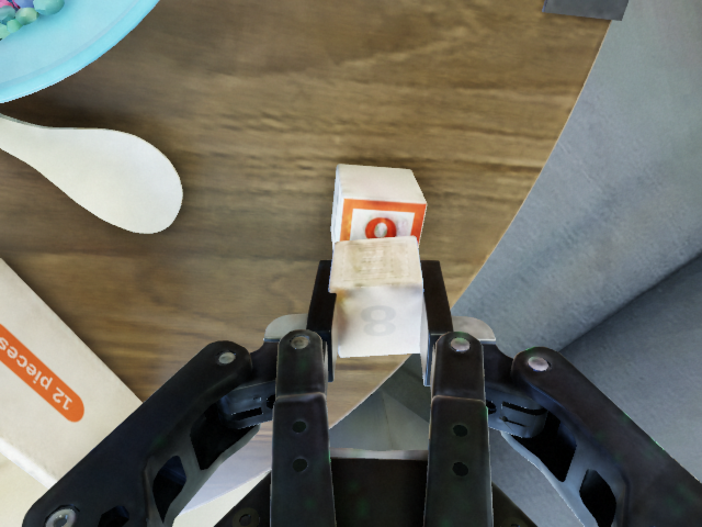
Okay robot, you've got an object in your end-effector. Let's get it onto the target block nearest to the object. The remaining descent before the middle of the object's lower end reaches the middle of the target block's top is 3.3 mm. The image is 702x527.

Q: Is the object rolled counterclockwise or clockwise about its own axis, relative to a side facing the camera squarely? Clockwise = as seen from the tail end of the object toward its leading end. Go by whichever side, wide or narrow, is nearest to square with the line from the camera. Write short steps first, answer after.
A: Across its leading end, its midline runs from (338, 274) to (417, 268)
Square to the camera, that would run from (338, 272) to (417, 270)
So it's rolled about 4° counterclockwise
Final answer: counterclockwise

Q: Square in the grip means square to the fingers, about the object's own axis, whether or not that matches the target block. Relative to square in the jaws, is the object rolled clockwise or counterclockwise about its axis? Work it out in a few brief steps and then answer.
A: Across its leading end, its midline runs from (338, 274) to (417, 268)
Square in the fingers, that would run from (338, 271) to (417, 271)
So it's rolled about 5° counterclockwise
Final answer: counterclockwise

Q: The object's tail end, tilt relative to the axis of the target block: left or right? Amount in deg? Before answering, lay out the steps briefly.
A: Leading end at (378, 271)
20 mm back along its center line: (378, 305)
If it were straight, that would be at (385, 304)
The difference has a component of 6.6 px left
At about 3.05 px/mm, that's 6.6 / 3.05 = 2.2 mm
Its tail end leans asin(2.2 / 20) = 6° that way, so its leading end points right
Final answer: left, 6 deg

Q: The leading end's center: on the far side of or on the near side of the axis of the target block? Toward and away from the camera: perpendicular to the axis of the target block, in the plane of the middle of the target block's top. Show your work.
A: Leading end at (378, 271), target block at (380, 237)
Gap along the axis ≈ 3.3 mm
Pushed straight on, it lands at (376, 266)
Its miss has a component of 27.1 px to the far side
Scale that way ≈ 2.35 px/mm
Offset = 27.1 / 2.35 = 11.5 mm
Final answer: far side

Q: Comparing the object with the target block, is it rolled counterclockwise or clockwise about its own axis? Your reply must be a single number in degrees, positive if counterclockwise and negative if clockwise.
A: 12

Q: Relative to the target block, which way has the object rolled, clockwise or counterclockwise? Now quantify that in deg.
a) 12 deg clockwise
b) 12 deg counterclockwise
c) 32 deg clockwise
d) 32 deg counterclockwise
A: b
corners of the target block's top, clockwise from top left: (342, 196), (428, 202), (414, 274), (334, 271)
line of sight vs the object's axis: 34 deg
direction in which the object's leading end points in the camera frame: [0.03, -0.55, 0.83]
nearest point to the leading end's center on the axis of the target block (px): (381, 242)
